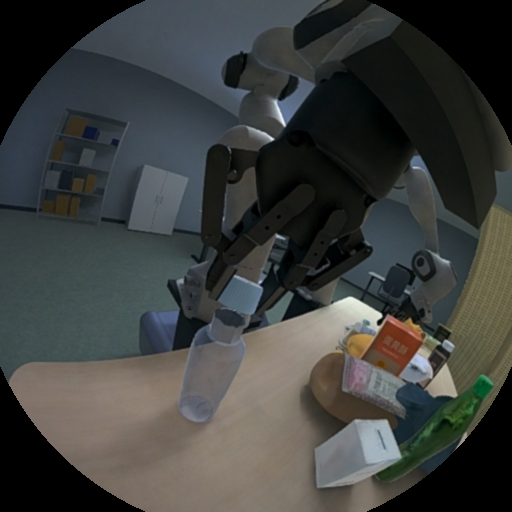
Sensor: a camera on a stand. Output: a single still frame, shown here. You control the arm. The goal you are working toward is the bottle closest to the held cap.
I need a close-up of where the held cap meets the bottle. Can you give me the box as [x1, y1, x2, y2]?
[170, 260, 270, 360]
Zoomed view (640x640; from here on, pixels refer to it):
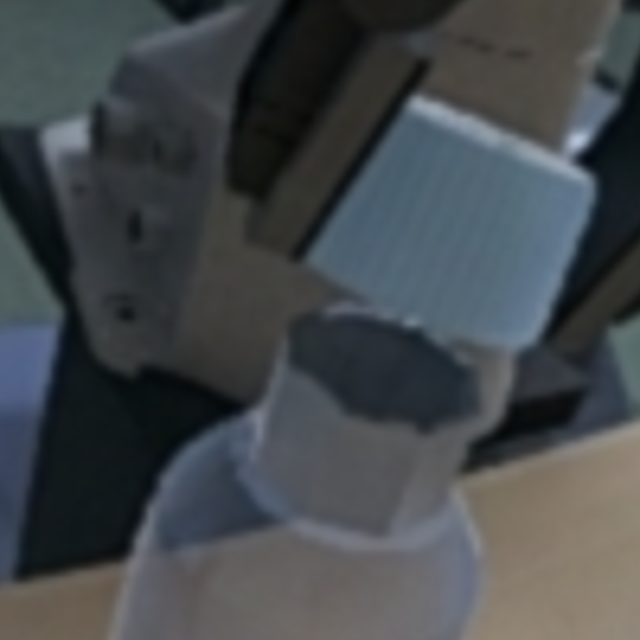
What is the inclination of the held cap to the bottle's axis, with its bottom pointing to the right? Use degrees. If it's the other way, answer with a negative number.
-3
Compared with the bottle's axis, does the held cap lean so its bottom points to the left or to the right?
left
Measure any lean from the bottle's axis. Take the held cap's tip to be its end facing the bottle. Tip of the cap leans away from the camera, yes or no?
No
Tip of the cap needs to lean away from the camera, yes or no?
Yes
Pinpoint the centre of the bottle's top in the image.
x=385, y=365
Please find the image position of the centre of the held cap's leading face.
x=413, y=290
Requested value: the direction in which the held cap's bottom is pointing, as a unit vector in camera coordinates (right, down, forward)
[-0.40, 0.91, -0.07]
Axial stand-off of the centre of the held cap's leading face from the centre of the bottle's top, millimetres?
12.7 mm
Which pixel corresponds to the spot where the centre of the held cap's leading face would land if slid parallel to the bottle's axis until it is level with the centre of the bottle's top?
x=384, y=368
